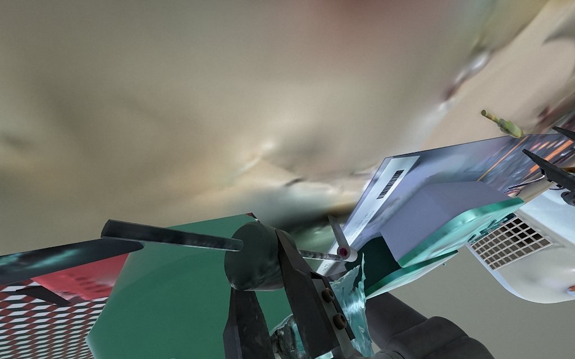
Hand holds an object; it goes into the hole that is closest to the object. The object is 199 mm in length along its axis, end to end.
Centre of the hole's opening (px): (343, 252)
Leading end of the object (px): (339, 258)
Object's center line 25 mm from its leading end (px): (328, 255)
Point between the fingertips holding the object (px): (257, 246)
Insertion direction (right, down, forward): [0.59, 0.38, 0.71]
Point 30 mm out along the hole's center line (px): (331, 248)
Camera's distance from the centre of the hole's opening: 25.0 cm

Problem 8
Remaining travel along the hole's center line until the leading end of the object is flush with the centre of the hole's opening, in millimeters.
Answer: Unclear at this size: about 0 to 23 mm. A closer look would settle it.
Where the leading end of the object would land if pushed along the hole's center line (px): (344, 259)

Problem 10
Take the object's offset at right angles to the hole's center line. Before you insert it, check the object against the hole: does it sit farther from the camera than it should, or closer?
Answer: Closer

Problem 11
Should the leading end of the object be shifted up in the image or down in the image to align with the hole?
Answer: Up

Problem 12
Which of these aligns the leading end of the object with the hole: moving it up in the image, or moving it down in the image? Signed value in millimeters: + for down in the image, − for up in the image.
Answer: -7.4

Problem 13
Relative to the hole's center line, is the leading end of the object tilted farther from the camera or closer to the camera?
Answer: Closer

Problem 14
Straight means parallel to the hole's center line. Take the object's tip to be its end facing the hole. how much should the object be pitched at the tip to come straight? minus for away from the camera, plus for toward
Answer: -2°
